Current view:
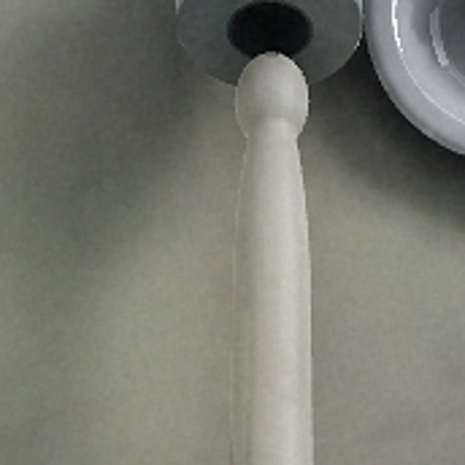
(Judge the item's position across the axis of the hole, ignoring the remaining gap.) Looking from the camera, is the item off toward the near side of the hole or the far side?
Far side

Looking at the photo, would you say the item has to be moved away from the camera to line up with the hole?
No
